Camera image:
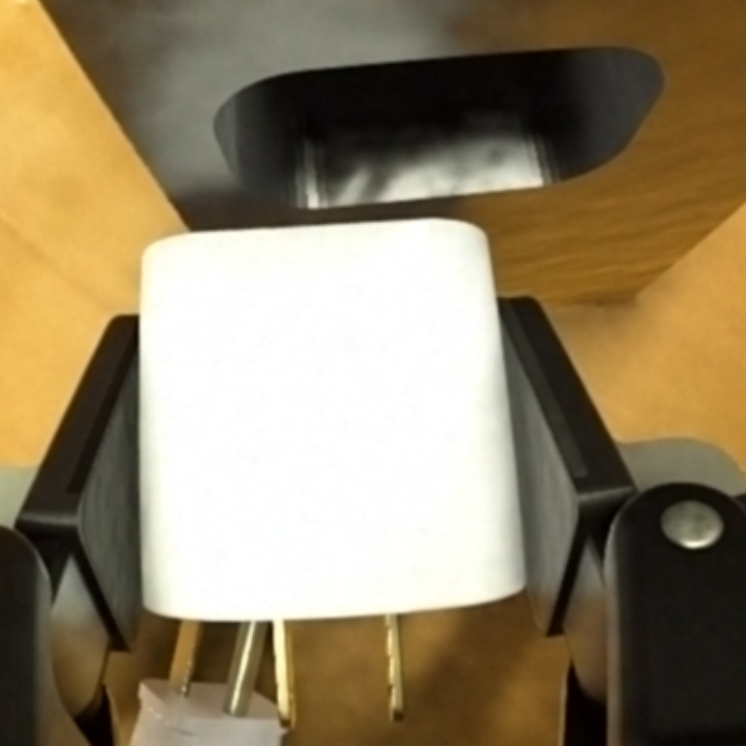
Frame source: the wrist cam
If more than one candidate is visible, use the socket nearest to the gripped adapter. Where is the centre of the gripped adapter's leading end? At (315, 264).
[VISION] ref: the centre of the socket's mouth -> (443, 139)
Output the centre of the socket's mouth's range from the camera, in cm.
7.1 cm
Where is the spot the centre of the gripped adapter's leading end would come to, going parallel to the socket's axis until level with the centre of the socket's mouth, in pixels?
(313, 235)
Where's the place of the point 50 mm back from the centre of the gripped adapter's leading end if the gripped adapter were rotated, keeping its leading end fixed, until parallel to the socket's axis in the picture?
(347, 661)
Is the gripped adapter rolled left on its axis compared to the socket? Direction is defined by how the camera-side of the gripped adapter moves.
No
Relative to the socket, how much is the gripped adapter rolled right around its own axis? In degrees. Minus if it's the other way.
+3
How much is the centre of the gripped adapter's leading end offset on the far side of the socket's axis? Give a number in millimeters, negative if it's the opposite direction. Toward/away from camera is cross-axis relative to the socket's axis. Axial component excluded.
+23.1
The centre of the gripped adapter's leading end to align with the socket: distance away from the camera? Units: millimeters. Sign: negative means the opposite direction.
-23.1
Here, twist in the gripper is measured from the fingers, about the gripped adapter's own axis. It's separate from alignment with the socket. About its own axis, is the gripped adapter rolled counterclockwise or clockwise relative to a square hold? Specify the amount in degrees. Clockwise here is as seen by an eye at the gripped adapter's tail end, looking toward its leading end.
Clockwise, 1 degree
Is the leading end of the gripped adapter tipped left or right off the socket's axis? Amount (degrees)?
Right, 1 degree
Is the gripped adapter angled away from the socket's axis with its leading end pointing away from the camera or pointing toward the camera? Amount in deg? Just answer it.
Away, 1 degree
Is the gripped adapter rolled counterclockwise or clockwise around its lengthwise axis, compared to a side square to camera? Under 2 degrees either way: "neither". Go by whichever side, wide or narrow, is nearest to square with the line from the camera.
neither
